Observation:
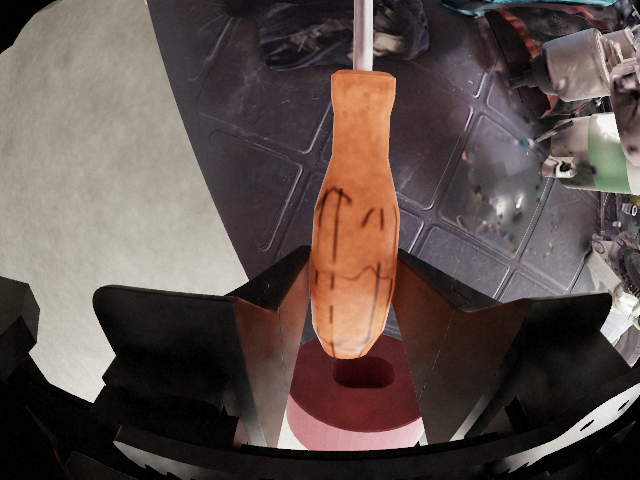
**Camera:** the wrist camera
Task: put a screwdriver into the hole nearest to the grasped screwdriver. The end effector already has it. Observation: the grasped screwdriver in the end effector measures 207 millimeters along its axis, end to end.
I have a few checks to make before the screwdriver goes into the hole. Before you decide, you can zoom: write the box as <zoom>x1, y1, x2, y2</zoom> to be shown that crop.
<zoom>180, 90, 570, 480</zoom>
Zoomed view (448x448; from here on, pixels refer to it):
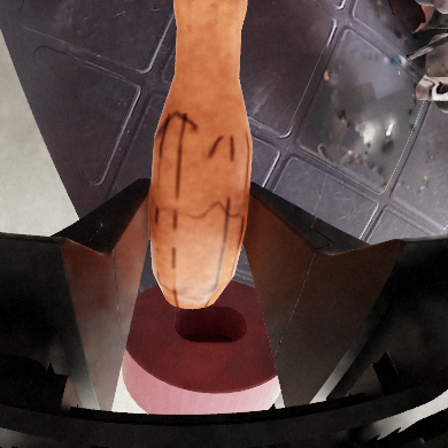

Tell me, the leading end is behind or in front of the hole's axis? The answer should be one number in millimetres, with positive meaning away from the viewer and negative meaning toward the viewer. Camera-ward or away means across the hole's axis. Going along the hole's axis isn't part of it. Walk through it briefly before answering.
Leading end at [190, 299], hole at [210, 323]
Gap along the axis ≈ 18.6 mm
Pushed straight in, it lands at [186, 334]
Its miss has a component of 13.6 px toward the viewer
Scale that way ≈ 1.5 px/mm
Offset = 13.6 / 1.5 = 9.1 mm
So: -9.1

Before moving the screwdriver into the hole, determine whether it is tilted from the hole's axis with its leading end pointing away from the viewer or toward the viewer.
away
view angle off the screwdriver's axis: 44°
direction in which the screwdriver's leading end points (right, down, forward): [-0.01, 0.91, 0.42]
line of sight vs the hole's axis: 50°
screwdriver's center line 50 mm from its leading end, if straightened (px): [201, 174]
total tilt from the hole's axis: 10°
